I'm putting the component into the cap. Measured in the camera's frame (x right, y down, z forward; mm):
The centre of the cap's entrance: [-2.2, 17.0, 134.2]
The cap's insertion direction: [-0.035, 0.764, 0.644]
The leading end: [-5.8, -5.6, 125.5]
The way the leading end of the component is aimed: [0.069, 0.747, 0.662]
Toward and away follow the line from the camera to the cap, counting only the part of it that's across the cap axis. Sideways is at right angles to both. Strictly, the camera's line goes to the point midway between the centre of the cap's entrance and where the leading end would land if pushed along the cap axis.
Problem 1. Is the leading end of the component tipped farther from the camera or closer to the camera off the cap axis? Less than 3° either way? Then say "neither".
neither
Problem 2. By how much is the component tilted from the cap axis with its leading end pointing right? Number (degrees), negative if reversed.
6
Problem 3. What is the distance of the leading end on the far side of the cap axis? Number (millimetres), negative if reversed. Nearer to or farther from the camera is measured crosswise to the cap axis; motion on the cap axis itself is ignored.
8
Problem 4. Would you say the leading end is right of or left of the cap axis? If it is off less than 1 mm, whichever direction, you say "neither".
Left
